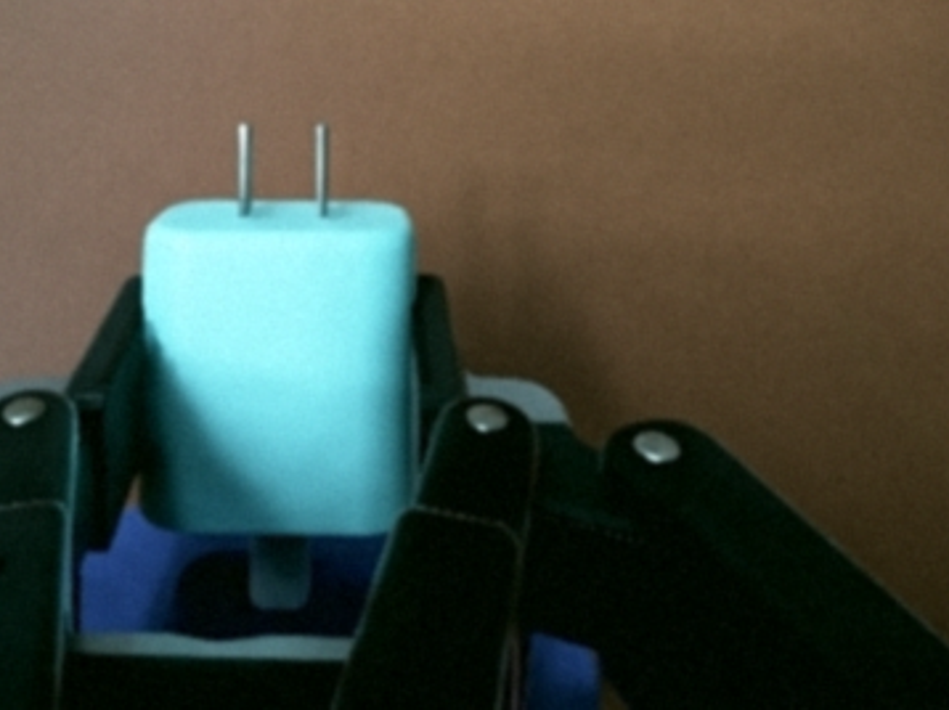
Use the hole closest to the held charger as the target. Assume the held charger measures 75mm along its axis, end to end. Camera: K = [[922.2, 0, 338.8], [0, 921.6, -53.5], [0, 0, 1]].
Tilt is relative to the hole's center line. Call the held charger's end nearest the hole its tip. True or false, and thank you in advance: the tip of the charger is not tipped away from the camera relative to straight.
True
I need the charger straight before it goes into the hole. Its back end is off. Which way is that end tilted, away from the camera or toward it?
Away from the camera.
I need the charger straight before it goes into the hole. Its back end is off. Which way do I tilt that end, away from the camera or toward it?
Toward the camera.
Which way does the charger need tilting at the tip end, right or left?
Left
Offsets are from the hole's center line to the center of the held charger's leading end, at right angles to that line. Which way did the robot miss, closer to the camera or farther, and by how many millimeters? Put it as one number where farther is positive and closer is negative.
+1.5 mm
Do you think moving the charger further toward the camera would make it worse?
No
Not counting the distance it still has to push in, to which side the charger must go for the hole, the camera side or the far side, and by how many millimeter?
To the camera side, 1.5 mm.
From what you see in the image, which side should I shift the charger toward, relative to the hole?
The right
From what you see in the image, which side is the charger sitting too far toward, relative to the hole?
The left
